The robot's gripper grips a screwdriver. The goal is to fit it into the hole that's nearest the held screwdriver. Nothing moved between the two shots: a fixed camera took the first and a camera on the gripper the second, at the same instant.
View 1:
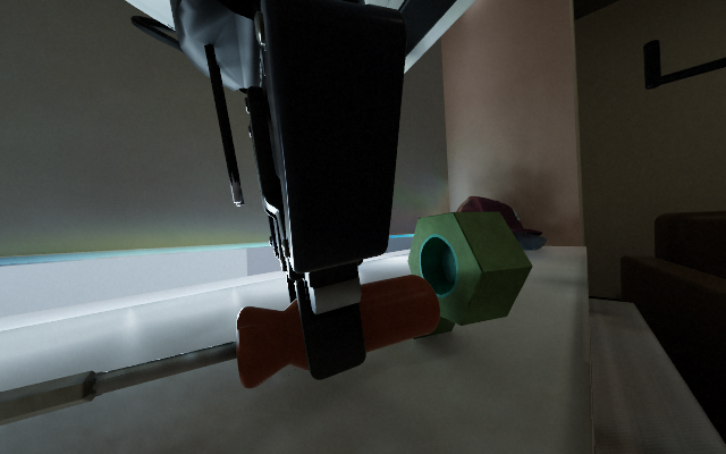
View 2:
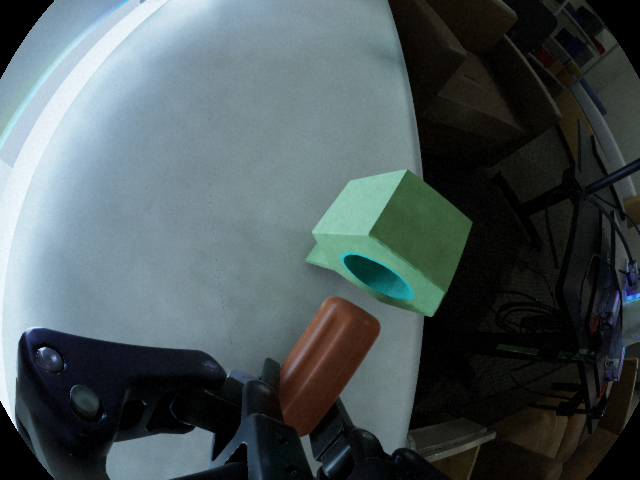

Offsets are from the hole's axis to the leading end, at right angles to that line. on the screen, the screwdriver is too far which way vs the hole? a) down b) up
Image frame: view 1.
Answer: a
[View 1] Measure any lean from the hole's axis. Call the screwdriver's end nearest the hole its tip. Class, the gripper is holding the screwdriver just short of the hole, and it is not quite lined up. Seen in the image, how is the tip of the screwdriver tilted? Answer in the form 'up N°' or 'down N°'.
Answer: up 4°
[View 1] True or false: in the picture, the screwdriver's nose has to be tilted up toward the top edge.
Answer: False
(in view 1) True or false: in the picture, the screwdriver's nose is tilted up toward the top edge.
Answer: True
